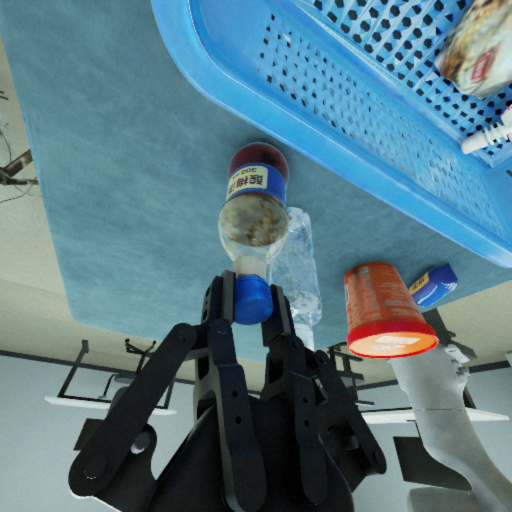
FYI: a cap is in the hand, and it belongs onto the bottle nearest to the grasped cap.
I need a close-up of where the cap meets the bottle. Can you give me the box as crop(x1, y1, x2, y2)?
crop(210, 250, 310, 350)
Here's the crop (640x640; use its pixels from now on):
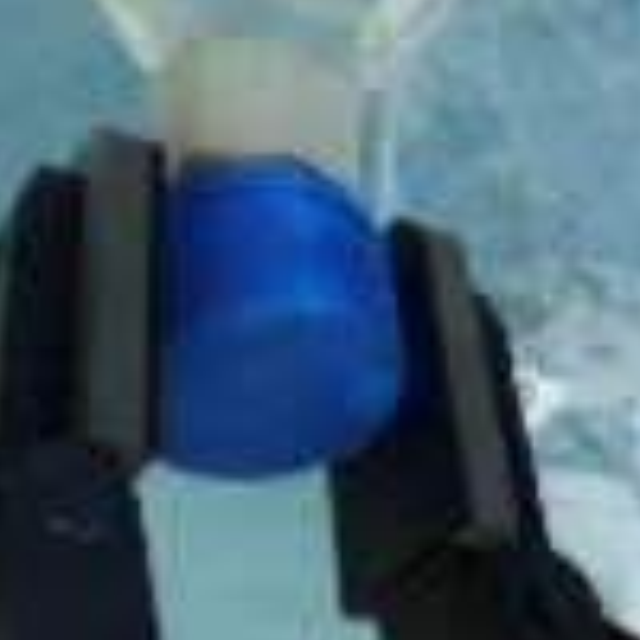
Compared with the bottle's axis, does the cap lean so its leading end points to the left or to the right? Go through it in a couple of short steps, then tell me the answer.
Leading end at (244, 264)
10 mm back along its center line: (252, 338)
If it were straight, that would be at (236, 348)
The difference has a component of 15.0 px to the right
At about 9.68 px/mm, that's 15.0 / 9.68 = 1.5 mm
Its rear end leans asin(1.5 / 10) = 9° that way, so its leading end points to the left
Answer: left
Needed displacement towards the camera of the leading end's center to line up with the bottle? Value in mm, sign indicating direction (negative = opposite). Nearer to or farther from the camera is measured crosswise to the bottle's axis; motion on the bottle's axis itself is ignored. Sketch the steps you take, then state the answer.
Leading end at (244, 264), bottle at (247, 212)
Gap along the axis ≈ 5.3 mm
Pushed straight on, it lands at (247, 222)
Its miss has a component of 10.2 px further from the camera
Scale that way ≈ 4.83 px/mm
Offset = 10.2 / 4.83 = 2.1 mm
Answer: 2.1
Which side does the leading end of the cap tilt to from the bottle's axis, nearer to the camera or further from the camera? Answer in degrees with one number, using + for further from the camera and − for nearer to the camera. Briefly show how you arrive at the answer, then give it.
If it were straight, the cap would be seen about 60° from end-on
It's seen about 49° from end-on
Its rear end leans 60 - 49 = 11° nearer to the camera, so its leading end points further from the camera
Answer: 11
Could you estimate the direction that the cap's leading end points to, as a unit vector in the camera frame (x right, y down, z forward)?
[-0.11, -0.64, 0.76]
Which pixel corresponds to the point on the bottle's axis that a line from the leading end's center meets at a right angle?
(243, 254)
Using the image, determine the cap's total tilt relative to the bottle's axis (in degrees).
15
